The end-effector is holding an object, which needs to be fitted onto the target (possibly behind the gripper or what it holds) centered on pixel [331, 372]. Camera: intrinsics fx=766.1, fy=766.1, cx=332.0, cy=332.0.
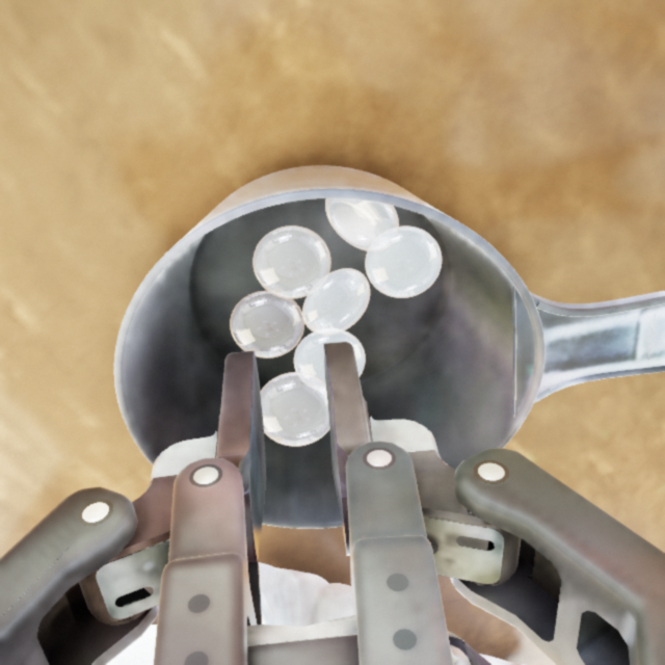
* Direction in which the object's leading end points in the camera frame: [-0.07, -0.43, 0.90]
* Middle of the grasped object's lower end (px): [295, 402]
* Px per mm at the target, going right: 3.8
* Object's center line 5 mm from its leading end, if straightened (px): [296, 415]

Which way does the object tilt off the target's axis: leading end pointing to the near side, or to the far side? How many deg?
Far side, 7°
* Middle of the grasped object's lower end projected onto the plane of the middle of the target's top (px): [293, 363]
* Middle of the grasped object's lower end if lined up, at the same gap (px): [335, 411]

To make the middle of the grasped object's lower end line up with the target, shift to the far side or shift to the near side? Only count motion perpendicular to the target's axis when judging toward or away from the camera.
Far side
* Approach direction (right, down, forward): [-0.07, -0.53, 0.84]
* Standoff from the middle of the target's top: 16 mm
